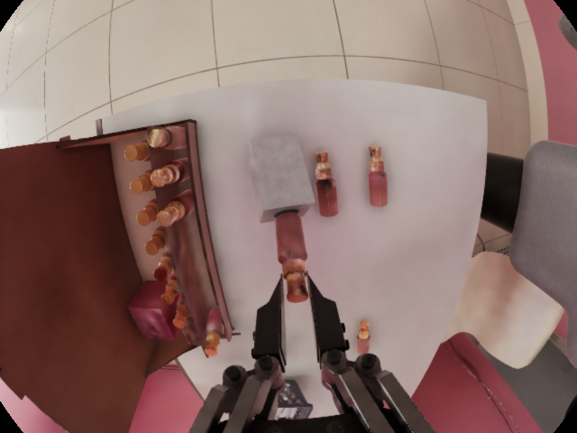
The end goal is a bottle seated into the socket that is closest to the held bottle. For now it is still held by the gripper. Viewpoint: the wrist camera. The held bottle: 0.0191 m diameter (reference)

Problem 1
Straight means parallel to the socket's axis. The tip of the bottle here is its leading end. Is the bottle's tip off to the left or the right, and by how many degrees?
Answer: The right, 4°

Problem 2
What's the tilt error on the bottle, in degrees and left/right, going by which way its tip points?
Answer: 4° right

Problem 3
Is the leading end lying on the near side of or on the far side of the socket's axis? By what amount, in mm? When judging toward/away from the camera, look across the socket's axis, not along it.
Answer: Can't tell exactly from this view: probably between 8 mm to the near side and 5 mm to the far side. I'd look again from closer, or from another side.

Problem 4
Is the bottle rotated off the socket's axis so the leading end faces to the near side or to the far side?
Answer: far side

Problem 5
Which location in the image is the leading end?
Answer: [288, 219]

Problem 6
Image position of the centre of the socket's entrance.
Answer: [286, 213]

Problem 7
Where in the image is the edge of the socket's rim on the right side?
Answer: [300, 210]

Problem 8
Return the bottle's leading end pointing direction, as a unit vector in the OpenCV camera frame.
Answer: [-0.10, -0.75, 0.65]

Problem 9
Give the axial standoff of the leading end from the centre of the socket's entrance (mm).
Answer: 6 mm

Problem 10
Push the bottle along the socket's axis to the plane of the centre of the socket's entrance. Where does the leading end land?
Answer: [286, 212]
